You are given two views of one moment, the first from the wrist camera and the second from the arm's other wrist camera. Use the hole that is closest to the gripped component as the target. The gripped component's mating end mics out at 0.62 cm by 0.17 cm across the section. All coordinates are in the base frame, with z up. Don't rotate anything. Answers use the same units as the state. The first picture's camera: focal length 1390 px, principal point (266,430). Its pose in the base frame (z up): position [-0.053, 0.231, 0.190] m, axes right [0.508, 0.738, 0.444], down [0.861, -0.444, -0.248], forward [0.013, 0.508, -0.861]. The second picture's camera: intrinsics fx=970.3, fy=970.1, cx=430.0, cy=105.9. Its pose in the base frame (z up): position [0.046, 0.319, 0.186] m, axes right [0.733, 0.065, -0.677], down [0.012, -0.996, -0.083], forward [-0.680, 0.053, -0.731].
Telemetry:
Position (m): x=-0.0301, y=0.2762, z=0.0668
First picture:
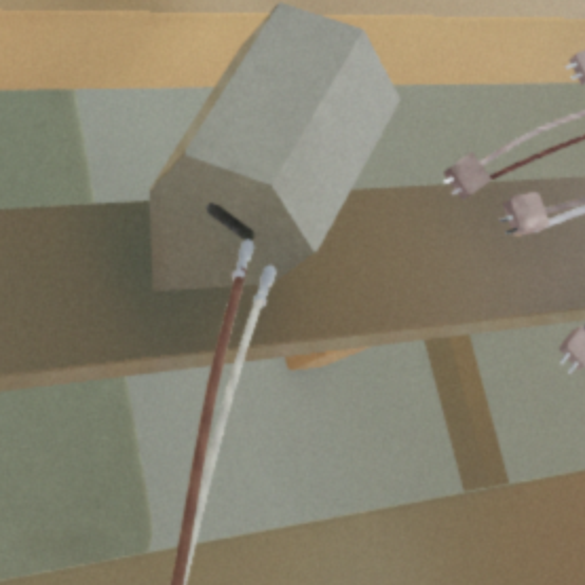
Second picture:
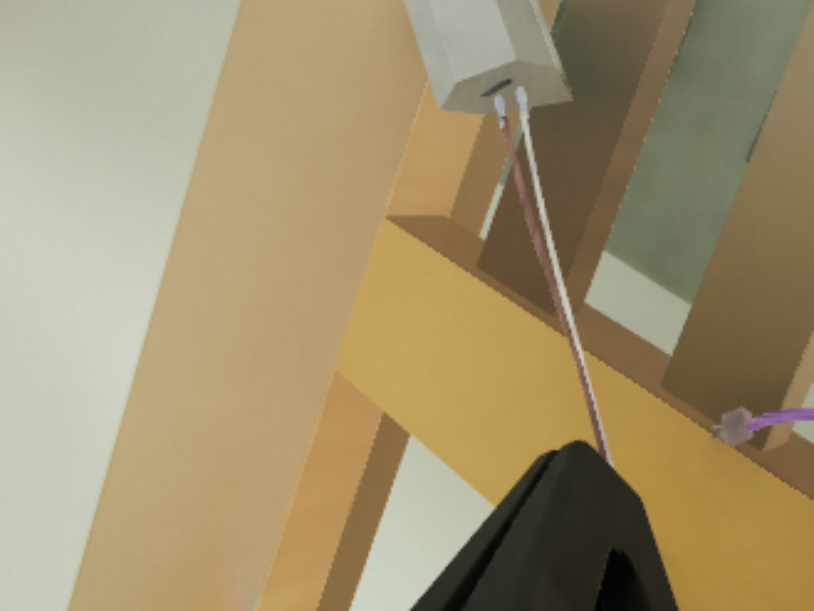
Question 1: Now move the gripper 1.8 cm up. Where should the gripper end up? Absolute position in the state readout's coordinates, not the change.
x=-0.0301, y=0.2762, z=0.0848
